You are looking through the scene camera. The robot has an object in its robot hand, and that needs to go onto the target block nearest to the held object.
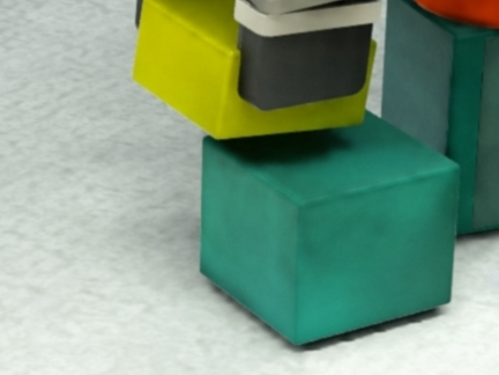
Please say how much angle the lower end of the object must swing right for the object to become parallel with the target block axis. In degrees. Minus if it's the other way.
7
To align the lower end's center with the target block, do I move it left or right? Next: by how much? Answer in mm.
14 mm right
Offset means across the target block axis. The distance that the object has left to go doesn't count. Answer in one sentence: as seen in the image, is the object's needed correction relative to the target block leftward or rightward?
Its needed correction is rightward.
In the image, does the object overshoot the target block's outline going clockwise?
No.
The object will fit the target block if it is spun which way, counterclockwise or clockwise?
clockwise
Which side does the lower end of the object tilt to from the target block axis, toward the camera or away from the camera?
Toward
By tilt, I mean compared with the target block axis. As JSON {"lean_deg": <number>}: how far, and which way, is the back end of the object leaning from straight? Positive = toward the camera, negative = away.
{"lean_deg": -2}
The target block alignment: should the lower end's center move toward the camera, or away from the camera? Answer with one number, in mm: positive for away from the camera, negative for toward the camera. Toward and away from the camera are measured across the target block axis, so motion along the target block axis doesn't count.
-4
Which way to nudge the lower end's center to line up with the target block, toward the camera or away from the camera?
Toward
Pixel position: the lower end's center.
(246, 103)
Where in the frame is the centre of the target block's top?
(330, 149)
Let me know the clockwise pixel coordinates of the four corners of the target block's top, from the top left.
(199, 134), (356, 100), (463, 164), (300, 203)
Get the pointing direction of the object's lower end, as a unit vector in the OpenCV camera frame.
[-0.16, 0.92, 0.37]
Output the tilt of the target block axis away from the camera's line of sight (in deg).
67
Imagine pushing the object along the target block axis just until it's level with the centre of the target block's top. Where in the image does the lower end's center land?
(245, 135)
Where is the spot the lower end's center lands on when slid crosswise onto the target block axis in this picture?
(331, 116)
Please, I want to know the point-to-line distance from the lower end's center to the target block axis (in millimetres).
15
